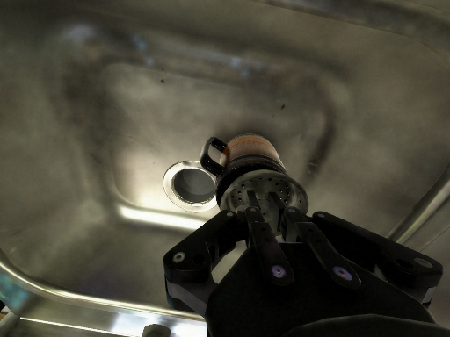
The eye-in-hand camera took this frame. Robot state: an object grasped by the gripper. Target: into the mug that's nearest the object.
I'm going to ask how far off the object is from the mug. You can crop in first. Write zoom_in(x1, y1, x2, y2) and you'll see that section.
zoom_in(180, 110, 330, 260)
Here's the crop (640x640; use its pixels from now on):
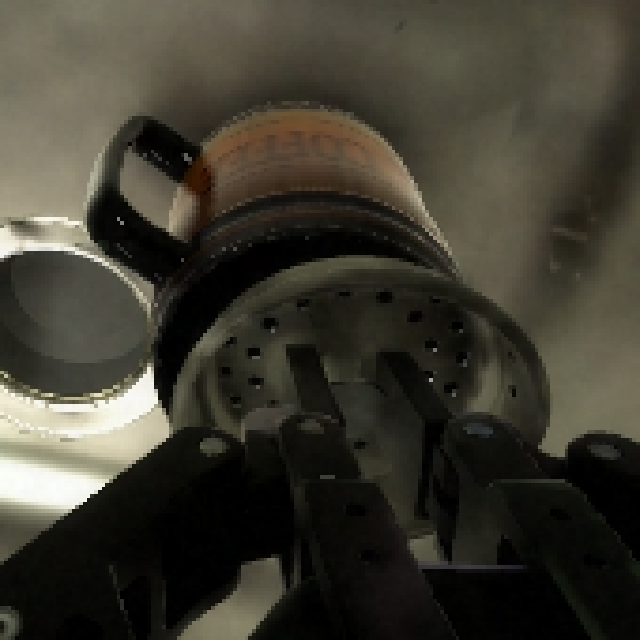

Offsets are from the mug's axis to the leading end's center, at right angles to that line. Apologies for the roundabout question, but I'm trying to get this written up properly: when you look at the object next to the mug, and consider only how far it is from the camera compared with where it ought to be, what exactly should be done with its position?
Move it farther from the camera

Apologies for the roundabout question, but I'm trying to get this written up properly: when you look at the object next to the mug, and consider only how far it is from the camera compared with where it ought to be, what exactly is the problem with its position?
It's too close to the camera

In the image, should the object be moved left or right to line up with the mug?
Left

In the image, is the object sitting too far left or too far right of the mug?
Right

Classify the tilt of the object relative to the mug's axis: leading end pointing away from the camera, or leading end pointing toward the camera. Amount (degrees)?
Toward, 4°

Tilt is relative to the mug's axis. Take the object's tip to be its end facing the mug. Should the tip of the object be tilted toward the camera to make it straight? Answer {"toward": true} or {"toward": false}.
{"toward": false}

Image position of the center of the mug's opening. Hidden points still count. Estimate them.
(312, 376)

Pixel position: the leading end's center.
(341, 362)

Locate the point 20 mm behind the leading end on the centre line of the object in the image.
(352, 421)

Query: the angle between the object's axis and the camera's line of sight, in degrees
41°

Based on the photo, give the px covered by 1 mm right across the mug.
3.9

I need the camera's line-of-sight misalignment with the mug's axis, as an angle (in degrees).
38°

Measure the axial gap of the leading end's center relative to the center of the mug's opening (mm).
4.5 mm

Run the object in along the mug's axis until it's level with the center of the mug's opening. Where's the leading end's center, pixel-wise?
(338, 352)
